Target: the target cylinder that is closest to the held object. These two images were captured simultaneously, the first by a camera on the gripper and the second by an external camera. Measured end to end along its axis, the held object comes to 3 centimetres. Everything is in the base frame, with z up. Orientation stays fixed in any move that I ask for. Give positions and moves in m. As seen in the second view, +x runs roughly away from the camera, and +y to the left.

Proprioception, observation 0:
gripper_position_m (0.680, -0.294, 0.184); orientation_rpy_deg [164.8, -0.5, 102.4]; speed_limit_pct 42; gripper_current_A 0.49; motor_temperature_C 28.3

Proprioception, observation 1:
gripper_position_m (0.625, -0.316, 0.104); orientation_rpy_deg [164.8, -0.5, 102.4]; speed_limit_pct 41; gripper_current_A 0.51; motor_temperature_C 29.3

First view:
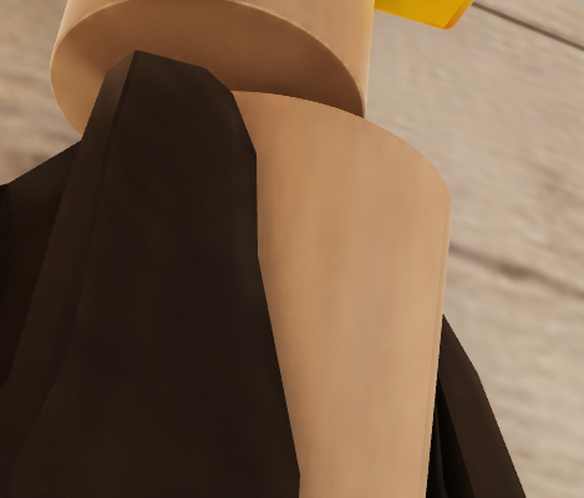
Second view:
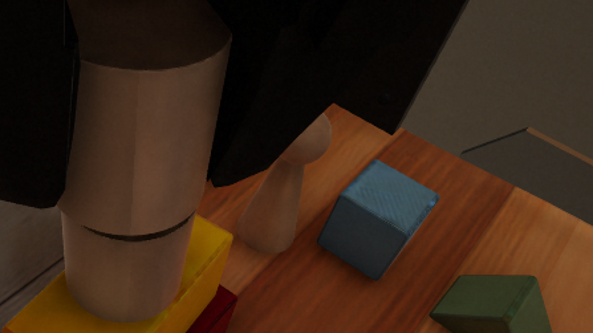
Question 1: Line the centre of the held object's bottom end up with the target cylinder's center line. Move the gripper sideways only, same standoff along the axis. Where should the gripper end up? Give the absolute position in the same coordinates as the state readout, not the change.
(0.632, -0.318, 0.104)

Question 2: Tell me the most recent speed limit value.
41%
